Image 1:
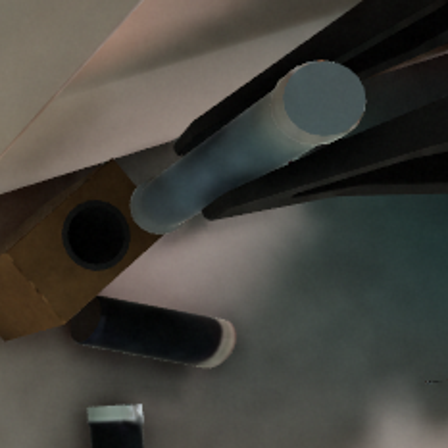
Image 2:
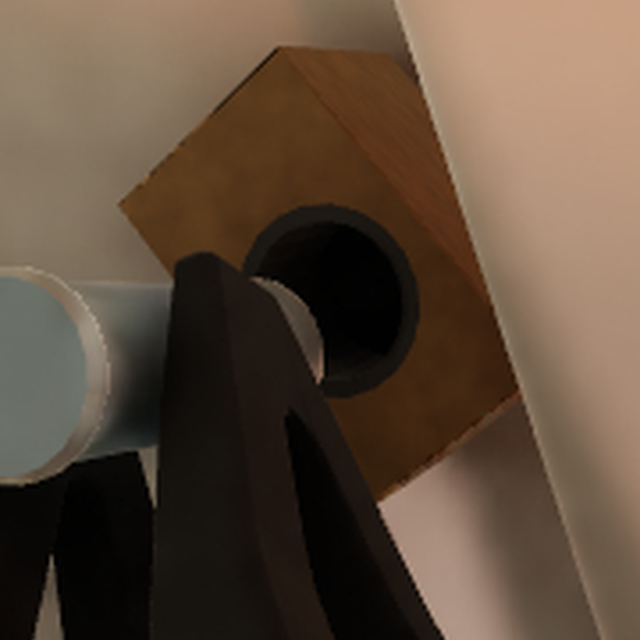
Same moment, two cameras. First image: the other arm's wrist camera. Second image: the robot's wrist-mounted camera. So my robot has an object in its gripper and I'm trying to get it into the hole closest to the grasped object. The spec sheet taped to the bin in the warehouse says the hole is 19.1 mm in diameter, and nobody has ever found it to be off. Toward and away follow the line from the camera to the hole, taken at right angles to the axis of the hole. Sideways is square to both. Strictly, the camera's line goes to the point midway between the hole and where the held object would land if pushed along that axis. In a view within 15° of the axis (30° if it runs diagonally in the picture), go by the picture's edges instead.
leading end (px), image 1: (158, 206)
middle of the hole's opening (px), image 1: (96, 235)
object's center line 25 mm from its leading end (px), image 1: (225, 163)
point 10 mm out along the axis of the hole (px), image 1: (117, 224)
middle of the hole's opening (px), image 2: (326, 300)
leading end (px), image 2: (252, 355)
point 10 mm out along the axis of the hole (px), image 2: (292, 311)
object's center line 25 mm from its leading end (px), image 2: (147, 363)
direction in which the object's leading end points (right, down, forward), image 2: [0.45, 0.12, 0.88]
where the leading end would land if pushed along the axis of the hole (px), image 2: (331, 326)
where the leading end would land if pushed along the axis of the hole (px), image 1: (105, 233)
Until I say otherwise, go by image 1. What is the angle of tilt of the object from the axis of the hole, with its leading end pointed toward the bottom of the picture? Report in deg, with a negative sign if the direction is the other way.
5
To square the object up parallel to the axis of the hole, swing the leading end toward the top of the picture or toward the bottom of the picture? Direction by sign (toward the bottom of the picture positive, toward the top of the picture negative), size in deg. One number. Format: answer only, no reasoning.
-5
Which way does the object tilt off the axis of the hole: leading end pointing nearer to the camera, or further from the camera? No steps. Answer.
further
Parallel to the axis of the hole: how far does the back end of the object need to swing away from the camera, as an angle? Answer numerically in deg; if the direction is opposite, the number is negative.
5
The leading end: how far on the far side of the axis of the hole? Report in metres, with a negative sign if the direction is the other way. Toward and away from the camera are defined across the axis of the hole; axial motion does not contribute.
0.003
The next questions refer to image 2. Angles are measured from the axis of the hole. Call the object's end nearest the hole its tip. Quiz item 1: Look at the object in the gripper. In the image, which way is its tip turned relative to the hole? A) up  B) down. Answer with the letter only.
B
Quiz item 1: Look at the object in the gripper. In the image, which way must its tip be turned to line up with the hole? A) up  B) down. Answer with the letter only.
A
